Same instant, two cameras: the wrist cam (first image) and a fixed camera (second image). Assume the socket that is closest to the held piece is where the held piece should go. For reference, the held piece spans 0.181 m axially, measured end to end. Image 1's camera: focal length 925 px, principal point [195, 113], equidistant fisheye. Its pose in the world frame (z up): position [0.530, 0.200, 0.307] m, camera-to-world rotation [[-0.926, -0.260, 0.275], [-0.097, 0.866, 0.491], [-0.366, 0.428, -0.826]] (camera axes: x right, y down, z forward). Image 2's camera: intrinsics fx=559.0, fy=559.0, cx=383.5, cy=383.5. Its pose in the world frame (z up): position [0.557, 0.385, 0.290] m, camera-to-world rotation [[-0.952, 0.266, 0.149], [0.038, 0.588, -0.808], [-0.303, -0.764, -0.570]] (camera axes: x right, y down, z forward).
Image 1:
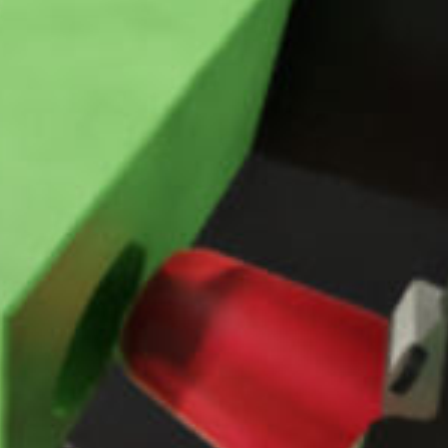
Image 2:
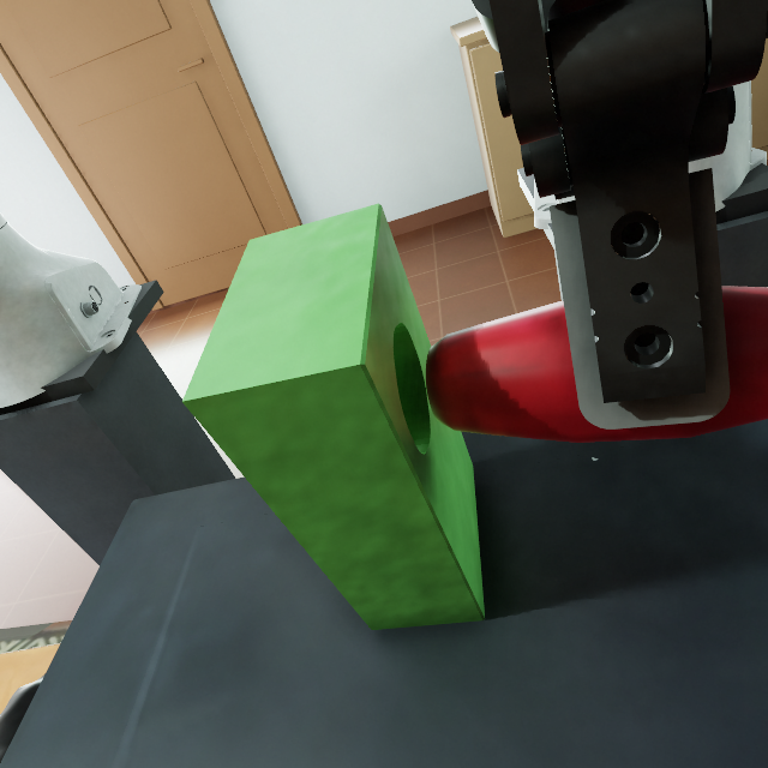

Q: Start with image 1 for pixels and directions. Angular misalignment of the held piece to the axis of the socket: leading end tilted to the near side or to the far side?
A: Near side

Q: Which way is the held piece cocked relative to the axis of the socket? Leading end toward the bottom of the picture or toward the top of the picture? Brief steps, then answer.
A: Leading end at [137, 296]
30 mm back along its center line: [324, 403]
If it were straight, that would be at [337, 383]
The difference has a component of 23.4 px toward the bottom of the picture
At about 7.24 px/mm, that's 23.4 / 7.24 = 3.2 mm
Its rear end leans asin(3.2 / 30) = 6° that way, so its leading end points toward the top of the picture
=> Up
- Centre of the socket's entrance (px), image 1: [102, 327]
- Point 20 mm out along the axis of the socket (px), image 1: [232, 386]
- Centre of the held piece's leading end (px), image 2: [431, 384]
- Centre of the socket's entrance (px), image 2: [413, 387]
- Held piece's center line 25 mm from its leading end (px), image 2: [548, 373]
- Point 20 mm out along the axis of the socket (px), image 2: [508, 369]
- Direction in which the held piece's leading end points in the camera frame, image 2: [-0.92, 0.09, 0.37]
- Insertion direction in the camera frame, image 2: [-0.95, 0.19, 0.25]
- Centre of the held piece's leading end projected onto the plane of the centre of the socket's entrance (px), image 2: [418, 386]
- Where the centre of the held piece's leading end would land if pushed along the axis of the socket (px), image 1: [119, 287]
